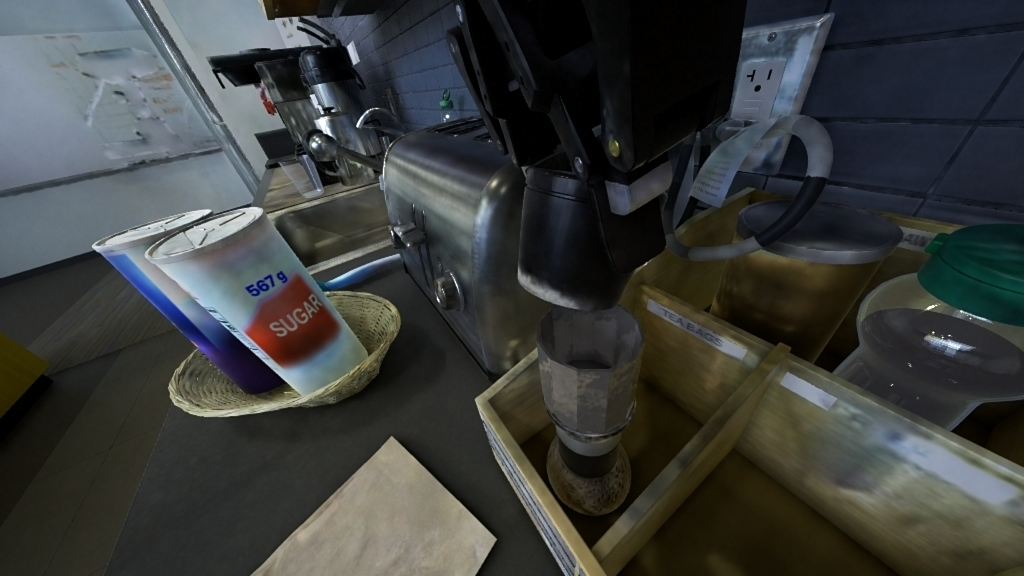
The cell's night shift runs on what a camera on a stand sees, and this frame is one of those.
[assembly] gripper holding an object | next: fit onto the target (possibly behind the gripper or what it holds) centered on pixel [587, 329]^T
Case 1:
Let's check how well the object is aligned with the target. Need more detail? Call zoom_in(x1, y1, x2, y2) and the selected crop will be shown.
zoom_in(460, 170, 750, 460)
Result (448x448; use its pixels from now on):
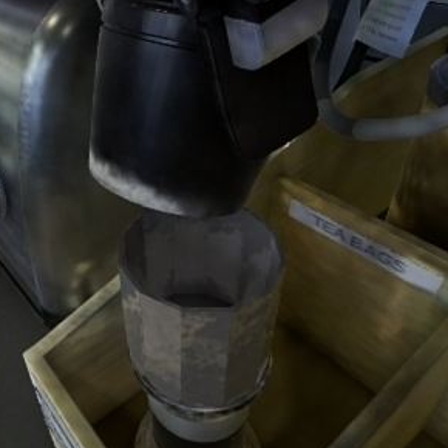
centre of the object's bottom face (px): [165, 182]
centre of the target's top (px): [197, 246]
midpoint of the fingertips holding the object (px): [213, 118]
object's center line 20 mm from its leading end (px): [182, 122]
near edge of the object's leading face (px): [170, 215]
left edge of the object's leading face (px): [89, 163]
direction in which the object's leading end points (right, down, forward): [-0.18, 0.91, 0.38]
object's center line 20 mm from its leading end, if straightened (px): [163, 127]
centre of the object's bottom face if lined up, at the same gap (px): [198, 215]
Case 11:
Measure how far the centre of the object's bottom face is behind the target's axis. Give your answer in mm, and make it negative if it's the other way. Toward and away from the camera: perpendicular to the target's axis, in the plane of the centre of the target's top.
16.3
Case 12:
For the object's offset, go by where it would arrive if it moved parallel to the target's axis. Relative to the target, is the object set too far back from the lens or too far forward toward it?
Too far back from the lens, 16.3 mm.
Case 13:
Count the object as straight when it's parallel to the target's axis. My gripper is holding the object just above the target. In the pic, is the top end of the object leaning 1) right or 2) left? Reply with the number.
1
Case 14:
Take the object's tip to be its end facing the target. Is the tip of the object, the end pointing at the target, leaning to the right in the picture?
No
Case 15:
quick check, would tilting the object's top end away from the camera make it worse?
yes
